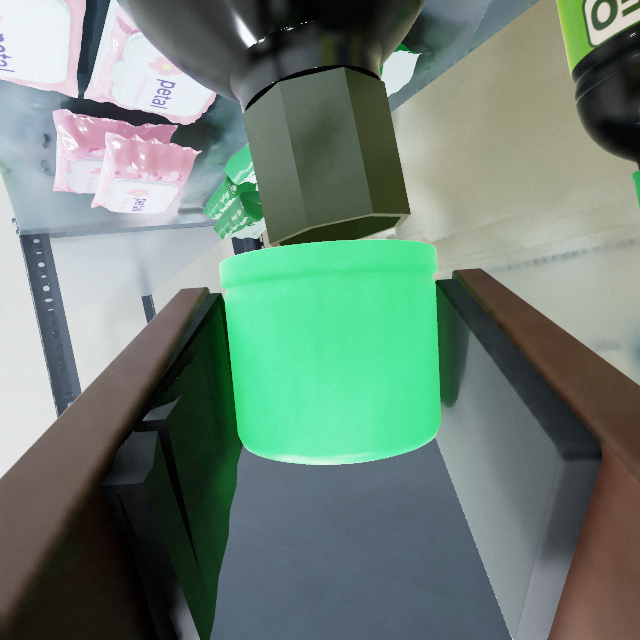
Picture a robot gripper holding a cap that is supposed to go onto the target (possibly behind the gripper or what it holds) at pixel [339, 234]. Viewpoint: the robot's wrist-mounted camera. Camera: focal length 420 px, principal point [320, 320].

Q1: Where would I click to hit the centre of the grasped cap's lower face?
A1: [327, 258]
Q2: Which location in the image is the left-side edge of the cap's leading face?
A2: [223, 266]
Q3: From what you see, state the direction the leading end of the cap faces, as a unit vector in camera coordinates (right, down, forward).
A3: [-0.07, -1.00, -0.02]
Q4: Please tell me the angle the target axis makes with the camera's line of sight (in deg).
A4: 81 degrees
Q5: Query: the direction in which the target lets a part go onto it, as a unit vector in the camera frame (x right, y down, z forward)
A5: [-0.20, -0.98, -0.03]
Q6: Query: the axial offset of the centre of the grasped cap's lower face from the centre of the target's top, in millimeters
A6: 4.9 mm
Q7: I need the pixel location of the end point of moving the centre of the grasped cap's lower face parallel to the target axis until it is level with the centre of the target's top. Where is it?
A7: [320, 225]
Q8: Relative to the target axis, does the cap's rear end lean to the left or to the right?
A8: left
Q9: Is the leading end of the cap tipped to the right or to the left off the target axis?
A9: right
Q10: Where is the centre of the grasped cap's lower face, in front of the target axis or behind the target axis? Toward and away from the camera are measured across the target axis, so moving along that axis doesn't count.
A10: in front
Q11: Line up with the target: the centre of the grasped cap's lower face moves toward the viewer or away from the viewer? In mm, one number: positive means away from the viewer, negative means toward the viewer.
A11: +12.4
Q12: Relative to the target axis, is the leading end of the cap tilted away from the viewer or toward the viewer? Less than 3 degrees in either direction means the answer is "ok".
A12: ok
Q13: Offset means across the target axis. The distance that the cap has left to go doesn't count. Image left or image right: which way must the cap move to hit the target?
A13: Image right
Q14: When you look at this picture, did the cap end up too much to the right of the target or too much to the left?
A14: left
